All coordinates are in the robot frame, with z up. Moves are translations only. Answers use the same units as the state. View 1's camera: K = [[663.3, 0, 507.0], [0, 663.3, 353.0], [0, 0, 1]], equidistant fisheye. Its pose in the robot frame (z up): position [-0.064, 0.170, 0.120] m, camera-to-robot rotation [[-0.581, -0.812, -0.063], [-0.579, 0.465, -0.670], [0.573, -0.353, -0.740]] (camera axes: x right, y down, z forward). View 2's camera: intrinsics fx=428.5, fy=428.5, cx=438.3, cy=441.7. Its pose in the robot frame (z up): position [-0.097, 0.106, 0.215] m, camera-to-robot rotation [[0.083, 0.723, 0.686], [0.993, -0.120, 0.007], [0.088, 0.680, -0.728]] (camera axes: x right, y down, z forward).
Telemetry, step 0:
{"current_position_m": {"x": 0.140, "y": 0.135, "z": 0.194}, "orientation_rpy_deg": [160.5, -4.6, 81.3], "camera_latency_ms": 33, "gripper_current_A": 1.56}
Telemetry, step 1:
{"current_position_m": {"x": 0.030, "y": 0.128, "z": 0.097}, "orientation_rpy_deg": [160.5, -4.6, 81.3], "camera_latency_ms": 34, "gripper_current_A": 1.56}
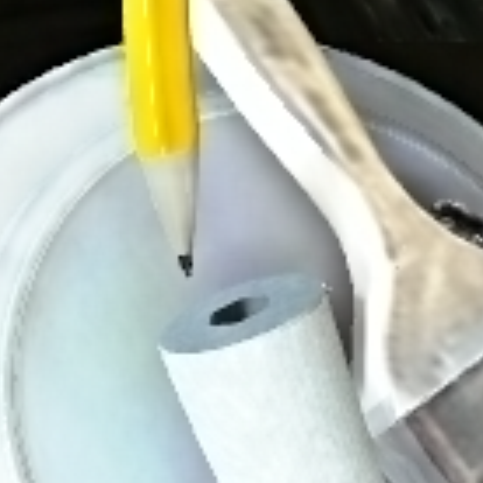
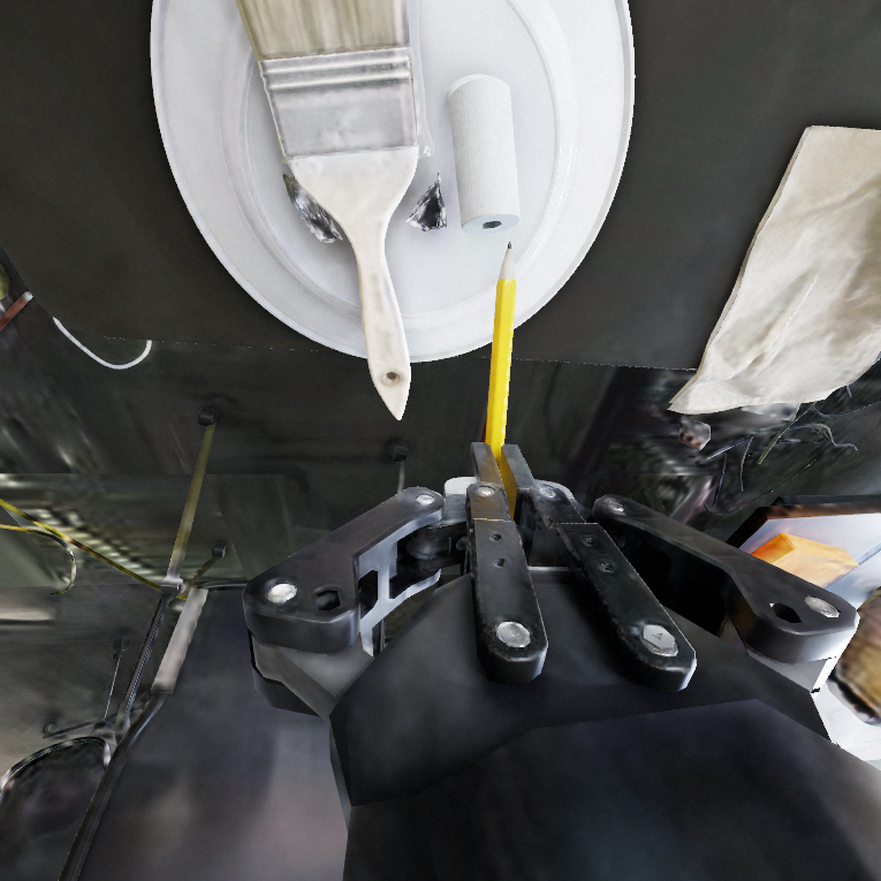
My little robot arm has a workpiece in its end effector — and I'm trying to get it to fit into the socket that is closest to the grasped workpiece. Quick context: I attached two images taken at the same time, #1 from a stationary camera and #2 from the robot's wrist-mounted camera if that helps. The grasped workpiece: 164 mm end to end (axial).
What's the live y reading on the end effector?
0.128
